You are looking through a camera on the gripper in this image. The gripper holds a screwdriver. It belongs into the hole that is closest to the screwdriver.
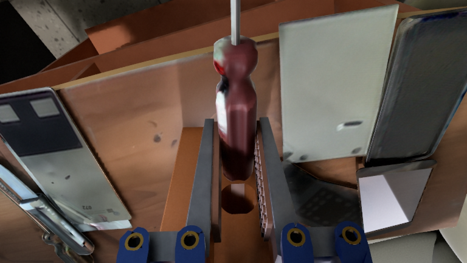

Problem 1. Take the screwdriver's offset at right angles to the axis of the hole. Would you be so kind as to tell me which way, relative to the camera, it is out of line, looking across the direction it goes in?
Away from the camera
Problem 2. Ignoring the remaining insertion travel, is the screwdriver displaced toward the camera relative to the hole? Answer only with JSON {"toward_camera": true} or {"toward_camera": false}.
{"toward_camera": false}
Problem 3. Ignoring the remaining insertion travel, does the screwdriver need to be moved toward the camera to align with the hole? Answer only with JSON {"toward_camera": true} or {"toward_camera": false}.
{"toward_camera": true}
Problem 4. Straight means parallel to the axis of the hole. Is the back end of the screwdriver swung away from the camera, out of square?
No
